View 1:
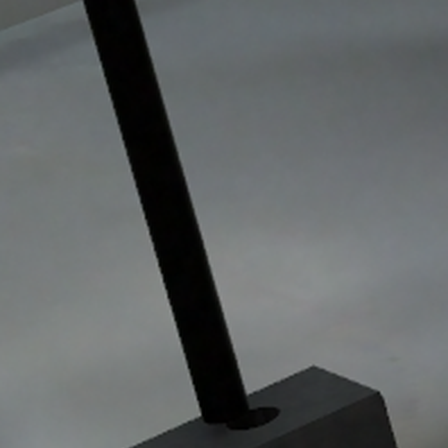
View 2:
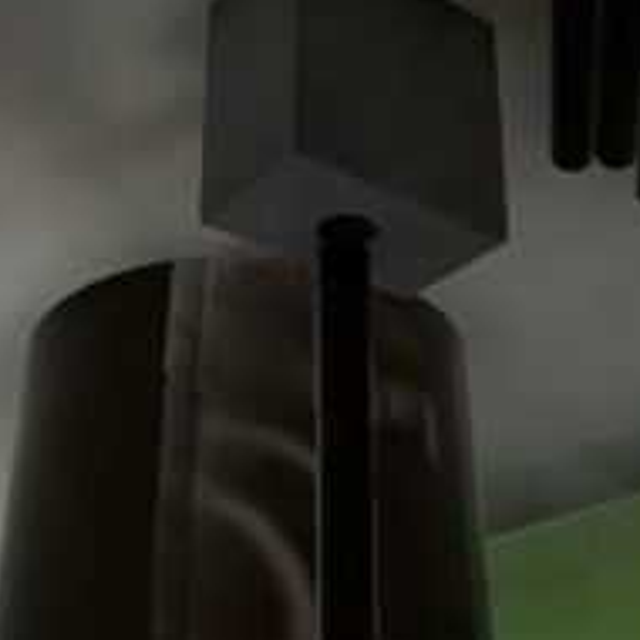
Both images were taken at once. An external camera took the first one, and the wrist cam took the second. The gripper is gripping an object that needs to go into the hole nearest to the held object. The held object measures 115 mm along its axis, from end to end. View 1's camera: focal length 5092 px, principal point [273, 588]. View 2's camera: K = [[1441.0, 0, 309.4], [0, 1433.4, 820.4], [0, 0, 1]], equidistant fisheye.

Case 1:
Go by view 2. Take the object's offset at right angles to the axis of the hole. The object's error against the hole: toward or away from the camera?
Away
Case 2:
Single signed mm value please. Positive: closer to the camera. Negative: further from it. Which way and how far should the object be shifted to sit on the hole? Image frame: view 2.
2.6
